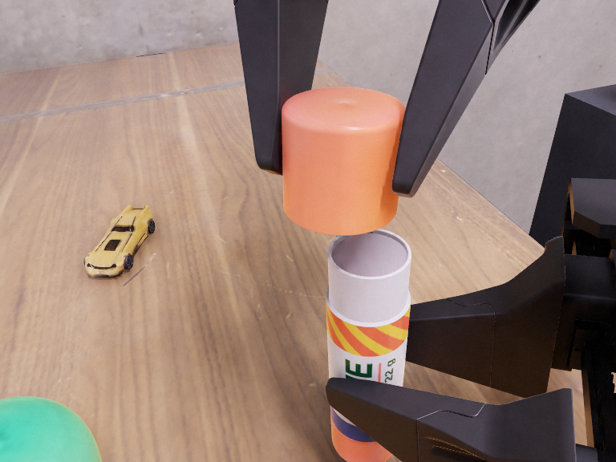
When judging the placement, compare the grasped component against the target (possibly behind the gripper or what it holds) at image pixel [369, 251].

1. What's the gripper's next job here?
Tilt the grasped component's rear end 3 degrees to the left and 2 degrees toward the viewer, pivoting on its bottom. Shift the grasped component 7.8 mm to the right and 14.7 mm away from the viewer. Then slide it straight on.
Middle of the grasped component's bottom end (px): (339, 204)
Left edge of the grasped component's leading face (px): (283, 202)
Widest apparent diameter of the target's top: 84 px
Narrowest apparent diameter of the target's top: 51 px
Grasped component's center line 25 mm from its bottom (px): (344, 103)
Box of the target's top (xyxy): [327, 227, 411, 278]
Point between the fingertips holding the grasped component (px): (344, 185)
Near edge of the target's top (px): (370, 278)
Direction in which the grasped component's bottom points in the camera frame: [0.00, 0.84, 0.55]
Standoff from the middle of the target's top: 25.5 mm
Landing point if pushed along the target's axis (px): (341, 283)
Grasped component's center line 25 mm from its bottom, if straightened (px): (338, 105)
